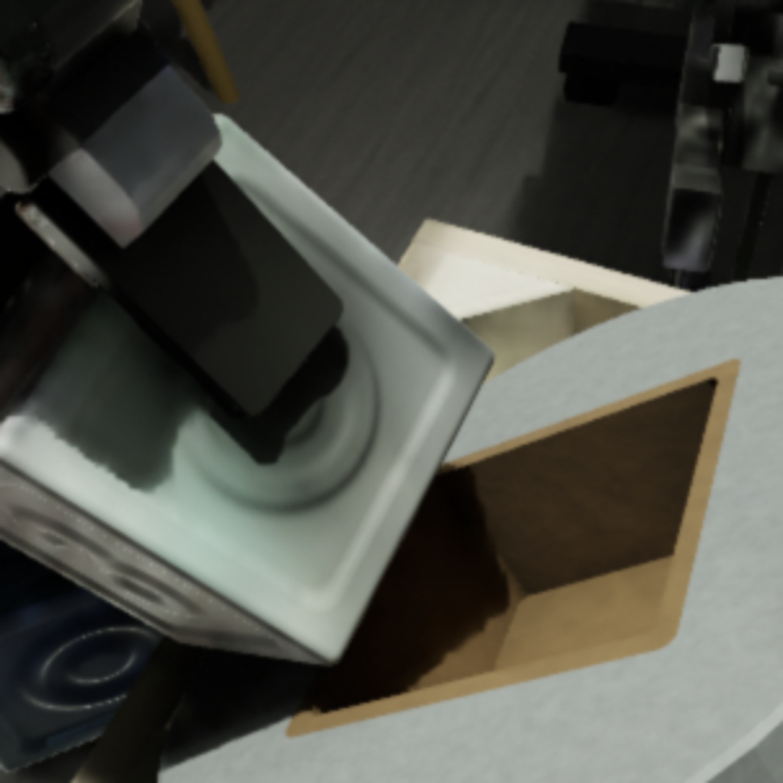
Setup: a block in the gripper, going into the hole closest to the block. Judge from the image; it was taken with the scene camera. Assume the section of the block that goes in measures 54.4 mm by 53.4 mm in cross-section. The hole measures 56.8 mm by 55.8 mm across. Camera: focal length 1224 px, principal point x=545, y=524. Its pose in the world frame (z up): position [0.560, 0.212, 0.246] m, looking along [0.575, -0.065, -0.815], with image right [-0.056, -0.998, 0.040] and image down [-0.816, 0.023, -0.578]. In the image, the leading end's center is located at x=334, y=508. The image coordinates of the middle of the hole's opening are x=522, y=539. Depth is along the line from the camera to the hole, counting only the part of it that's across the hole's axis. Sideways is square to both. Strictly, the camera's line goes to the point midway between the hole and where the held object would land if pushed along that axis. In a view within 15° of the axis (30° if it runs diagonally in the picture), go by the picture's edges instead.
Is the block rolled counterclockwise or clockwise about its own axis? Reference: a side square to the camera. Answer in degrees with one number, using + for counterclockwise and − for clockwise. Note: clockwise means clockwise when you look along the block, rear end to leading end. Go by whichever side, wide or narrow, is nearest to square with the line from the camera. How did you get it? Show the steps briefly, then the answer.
Across its leading end, its midline runs from x=254, y=657 to x=408, y=373
Square to the camera, that would run from x=235, y=646 to x=432, y=373
So it's rolled about 18° counterclockwise
Answer: 18
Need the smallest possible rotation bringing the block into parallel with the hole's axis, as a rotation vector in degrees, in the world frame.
[10, 8, -10]
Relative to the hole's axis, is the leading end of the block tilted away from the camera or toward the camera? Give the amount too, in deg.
Away, 5 degrees
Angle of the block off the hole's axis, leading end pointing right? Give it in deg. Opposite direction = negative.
15
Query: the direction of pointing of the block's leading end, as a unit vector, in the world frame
[-0.16, -0.69, -0.71]
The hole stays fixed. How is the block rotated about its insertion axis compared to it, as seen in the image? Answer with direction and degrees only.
clockwise 24 degrees
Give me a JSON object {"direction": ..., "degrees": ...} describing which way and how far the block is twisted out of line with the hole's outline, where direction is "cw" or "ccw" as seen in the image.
{"direction": "cw", "degrees": 24}
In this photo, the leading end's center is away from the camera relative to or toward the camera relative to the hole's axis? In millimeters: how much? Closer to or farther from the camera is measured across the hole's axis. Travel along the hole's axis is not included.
Away, 27.5 mm
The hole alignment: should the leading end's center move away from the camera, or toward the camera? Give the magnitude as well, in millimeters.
Toward, 27.5 mm
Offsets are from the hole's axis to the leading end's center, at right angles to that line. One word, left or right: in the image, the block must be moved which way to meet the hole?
right
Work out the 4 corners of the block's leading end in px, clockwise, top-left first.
x=330, y=388, x=503, y=353, x=340, y=671, x=184, y=646
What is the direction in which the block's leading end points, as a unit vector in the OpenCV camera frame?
[0.67, 0.53, 0.53]
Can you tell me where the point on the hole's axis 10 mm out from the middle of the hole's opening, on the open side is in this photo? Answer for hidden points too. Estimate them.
x=486, y=488
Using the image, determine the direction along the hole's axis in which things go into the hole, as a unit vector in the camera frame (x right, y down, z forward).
[0.50, 0.73, 0.46]
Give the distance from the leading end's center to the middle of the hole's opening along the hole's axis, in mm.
10.6 mm
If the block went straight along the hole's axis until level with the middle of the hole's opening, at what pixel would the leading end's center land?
x=372, y=556
